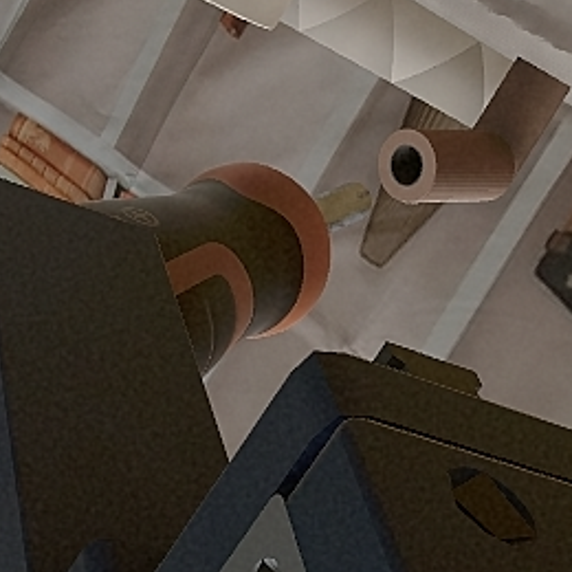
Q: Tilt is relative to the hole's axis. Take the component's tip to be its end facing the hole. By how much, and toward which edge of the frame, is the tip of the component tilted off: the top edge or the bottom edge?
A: 9° toward the top edge

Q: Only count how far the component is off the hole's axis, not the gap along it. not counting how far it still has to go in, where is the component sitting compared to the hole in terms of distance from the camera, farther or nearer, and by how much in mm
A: nearer, 2.3 mm

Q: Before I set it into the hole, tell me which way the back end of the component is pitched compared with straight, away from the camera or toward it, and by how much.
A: Toward the camera by 18°

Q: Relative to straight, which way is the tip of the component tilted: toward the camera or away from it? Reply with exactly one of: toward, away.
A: away

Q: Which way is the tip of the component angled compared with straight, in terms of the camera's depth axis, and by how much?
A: Away from the camera, 18°

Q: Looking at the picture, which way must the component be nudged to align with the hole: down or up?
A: Up

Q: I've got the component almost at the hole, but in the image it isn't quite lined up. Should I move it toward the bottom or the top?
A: top

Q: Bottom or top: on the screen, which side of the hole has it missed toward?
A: bottom
